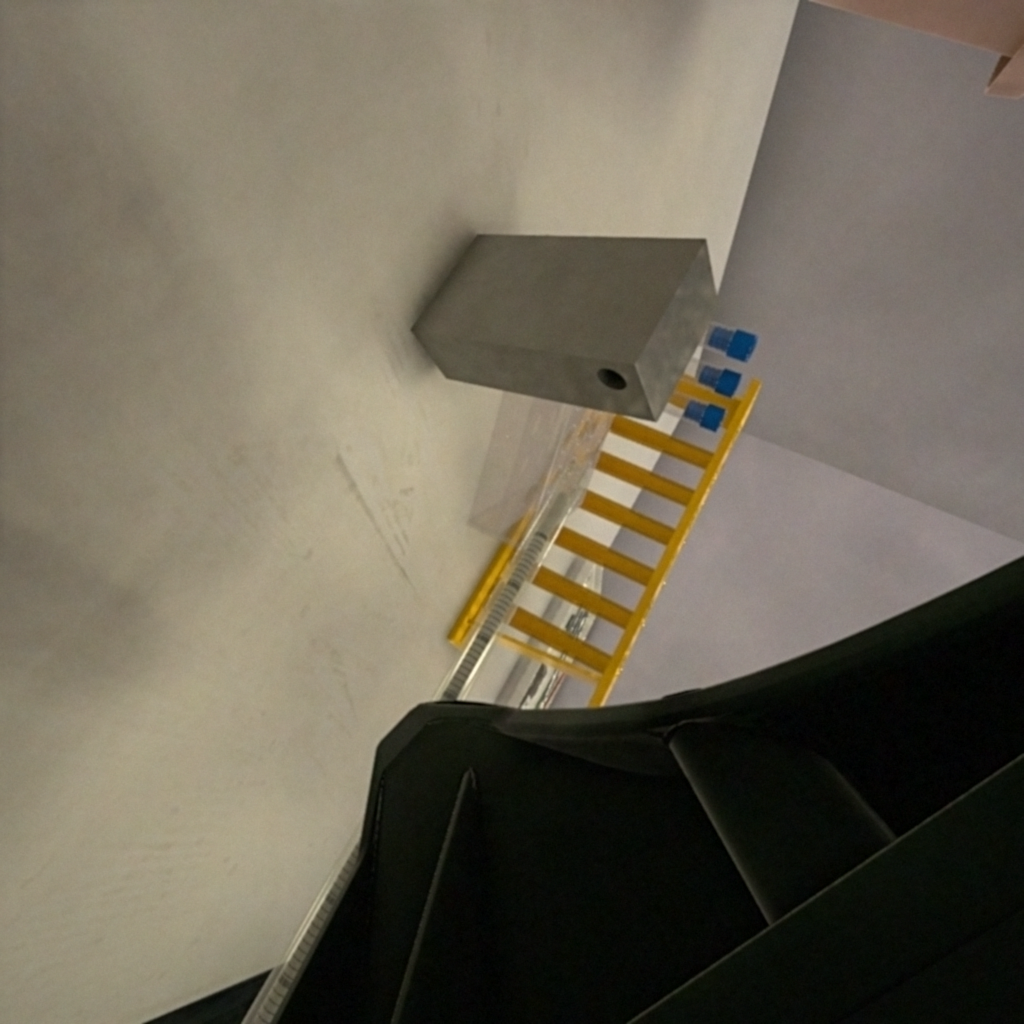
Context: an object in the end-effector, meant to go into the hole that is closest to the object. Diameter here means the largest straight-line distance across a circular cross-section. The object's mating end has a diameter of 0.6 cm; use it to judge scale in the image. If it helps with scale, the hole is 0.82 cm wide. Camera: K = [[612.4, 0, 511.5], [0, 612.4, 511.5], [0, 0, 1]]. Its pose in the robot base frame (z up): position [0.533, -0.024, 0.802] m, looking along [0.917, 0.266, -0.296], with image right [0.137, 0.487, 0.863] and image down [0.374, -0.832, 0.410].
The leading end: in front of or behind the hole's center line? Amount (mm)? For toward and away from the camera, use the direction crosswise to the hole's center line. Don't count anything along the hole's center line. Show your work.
Leading end at (579, 468), hole at (611, 379)
Gap along the axis ≈ 27.9 mm
Pushed straight in, it lands at (632, 374)
Its miss has a component of 14.2 px toward the viewer
Scale that way ≈ 2.17 px/mm
Offset = 14.2 / 2.17 = 6.5 mm
Answer: In front, 6.5 mm
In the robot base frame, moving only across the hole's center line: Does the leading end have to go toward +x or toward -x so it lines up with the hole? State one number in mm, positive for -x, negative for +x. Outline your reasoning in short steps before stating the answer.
Move to the right ≈ -3.9 mm, along [0.26, 0.00, 0.97]
Move away from the viewer ≈ 6.6 mm, along [0.97, 0.00, -0.26]
x: -3.9 × 0.26 + 6.6 × 0.97 = 5.4 mm
Answer: -5.4
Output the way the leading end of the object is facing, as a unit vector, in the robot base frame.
[0.12, 0.99, -0.02]
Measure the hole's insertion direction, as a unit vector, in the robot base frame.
[0.00, 1.00, 0.00]
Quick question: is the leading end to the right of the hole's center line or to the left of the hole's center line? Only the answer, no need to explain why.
Right
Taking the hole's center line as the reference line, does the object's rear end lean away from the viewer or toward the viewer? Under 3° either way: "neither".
Toward
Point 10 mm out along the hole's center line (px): (593, 410)
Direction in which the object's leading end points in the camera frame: [0.48, -0.79, 0.38]
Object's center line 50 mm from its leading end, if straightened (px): (469, 664)
